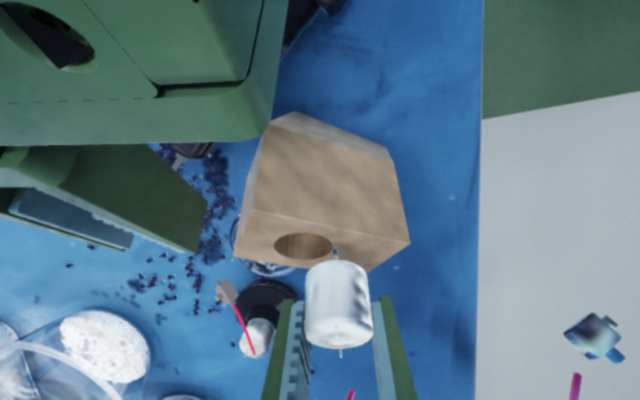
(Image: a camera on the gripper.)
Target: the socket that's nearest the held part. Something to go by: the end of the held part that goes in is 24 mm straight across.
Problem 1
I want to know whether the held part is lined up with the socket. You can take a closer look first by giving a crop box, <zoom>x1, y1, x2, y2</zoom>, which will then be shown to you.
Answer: <zoom>200, 140, 460, 400</zoom>
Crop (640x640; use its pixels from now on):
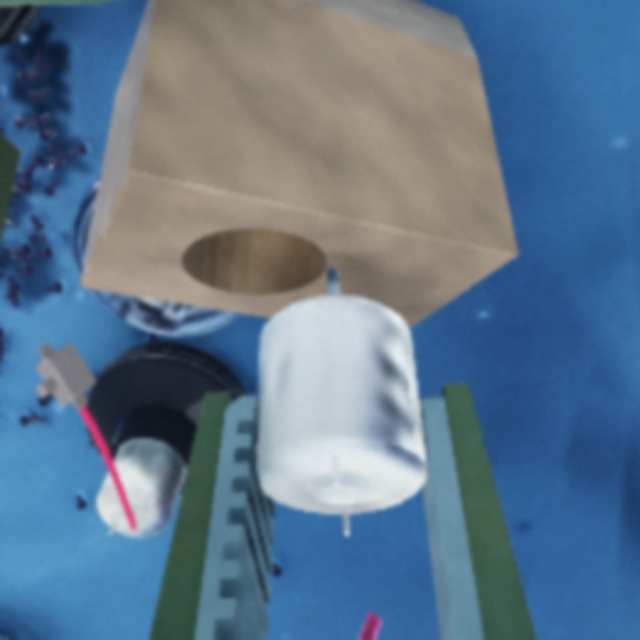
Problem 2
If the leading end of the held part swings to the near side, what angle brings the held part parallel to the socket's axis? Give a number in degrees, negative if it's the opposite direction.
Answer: 11
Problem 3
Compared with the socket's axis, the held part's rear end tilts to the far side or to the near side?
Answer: Near side
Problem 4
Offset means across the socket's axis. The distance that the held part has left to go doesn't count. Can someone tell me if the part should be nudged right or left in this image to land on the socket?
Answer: It should be nudged left.
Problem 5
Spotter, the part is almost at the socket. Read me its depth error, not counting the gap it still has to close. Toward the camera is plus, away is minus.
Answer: +5.3 mm
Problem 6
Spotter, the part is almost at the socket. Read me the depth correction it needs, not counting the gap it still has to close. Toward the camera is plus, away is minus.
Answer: -5.3 mm
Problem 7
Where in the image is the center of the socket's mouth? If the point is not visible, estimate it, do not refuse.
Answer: [254, 264]
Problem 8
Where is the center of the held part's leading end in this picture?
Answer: [332, 270]
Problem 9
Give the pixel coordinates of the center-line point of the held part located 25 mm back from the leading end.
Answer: [337, 407]
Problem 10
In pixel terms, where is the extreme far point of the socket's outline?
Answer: [257, 294]
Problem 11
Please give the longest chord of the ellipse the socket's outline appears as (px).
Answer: 146
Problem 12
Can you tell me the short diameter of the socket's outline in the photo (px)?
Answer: 66
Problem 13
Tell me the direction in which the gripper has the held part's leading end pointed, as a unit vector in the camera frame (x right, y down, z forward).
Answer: [0.01, -0.69, 0.73]
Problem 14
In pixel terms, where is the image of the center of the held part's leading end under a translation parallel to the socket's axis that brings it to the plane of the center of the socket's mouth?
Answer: [331, 250]
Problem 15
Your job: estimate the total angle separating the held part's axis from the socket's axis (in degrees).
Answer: 11
